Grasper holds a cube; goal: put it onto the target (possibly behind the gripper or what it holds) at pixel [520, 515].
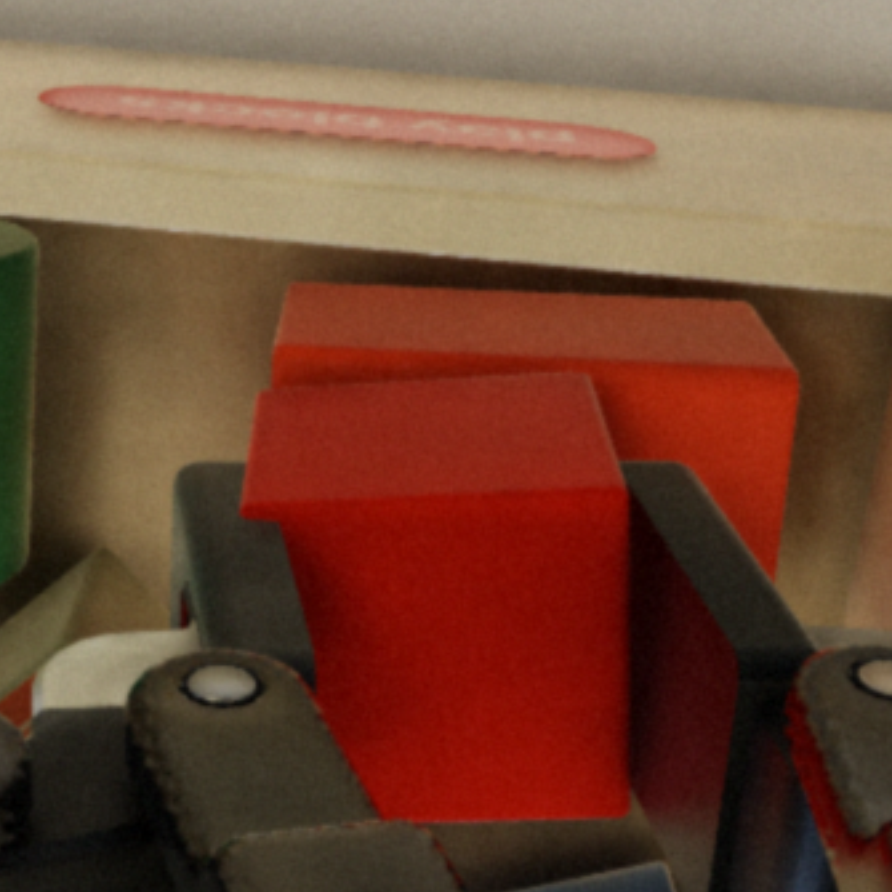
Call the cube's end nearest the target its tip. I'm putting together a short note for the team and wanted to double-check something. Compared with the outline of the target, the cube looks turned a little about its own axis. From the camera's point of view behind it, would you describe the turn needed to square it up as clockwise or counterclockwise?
Clockwise

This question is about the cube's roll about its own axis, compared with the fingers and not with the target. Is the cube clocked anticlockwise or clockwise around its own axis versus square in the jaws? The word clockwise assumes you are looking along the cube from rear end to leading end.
Anticlockwise

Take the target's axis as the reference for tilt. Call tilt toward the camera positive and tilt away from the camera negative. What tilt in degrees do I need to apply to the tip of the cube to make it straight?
-3°

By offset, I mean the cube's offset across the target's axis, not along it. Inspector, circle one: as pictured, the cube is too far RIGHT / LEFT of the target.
Left

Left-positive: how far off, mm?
8.6 mm

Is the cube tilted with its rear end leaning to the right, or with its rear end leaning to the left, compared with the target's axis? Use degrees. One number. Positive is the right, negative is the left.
1

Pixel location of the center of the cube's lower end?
[426, 525]

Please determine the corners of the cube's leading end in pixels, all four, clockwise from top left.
[254, 387], [589, 368], [593, 660], [276, 671]

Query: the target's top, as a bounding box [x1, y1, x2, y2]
[258, 350, 804, 677]

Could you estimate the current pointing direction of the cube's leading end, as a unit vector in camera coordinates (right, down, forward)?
[0.12, -0.37, 0.92]

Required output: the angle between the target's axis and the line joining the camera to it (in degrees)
20

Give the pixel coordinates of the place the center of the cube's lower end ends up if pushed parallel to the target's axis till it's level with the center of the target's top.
[426, 520]

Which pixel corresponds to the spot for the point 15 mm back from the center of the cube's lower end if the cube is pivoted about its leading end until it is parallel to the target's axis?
[429, 585]

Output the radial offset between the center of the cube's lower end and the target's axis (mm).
8.6
